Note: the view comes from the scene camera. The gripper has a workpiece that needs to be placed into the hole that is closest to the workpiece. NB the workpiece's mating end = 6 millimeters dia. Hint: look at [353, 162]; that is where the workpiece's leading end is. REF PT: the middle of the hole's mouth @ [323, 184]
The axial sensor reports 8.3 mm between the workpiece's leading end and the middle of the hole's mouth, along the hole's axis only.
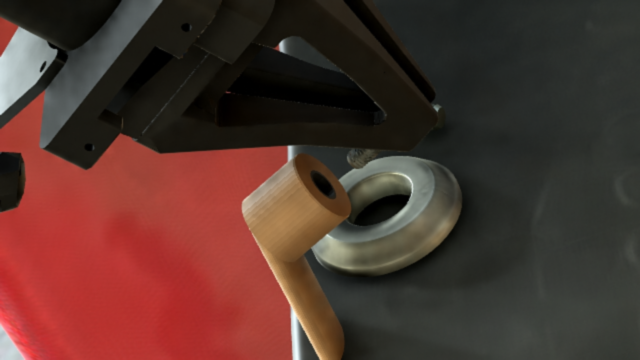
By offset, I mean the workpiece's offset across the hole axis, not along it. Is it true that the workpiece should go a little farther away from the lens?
No

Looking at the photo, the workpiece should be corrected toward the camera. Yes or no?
Yes

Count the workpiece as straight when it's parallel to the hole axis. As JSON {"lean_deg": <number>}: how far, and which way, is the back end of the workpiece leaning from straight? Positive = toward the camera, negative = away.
{"lean_deg": 5}

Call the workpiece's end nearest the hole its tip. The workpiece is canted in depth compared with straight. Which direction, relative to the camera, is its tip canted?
Away from the camera
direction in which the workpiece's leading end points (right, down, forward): [-0.67, 0.59, 0.46]
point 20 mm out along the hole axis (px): [373, 141]
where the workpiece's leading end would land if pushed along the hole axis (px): [332, 179]
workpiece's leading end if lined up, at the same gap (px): [344, 167]
